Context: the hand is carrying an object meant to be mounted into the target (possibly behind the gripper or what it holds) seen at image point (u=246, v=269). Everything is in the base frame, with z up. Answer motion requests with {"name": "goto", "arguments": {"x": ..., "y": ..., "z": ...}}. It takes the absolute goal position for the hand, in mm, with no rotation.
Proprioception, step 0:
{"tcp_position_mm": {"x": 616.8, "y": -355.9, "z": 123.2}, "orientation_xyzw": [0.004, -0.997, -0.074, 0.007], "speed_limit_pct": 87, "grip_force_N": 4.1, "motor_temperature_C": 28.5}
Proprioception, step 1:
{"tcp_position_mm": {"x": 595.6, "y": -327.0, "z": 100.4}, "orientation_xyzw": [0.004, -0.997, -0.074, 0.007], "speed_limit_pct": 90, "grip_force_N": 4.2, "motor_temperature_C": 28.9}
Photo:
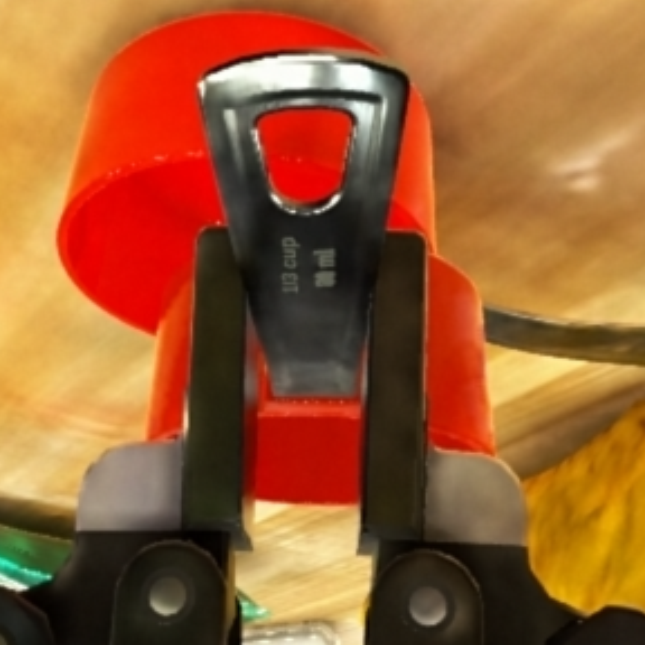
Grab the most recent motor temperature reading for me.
28.9 C

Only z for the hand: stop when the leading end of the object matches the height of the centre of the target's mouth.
{"name": "goto", "arguments": {"x": 595.6, "y": -327.0, "z": 94.7}}
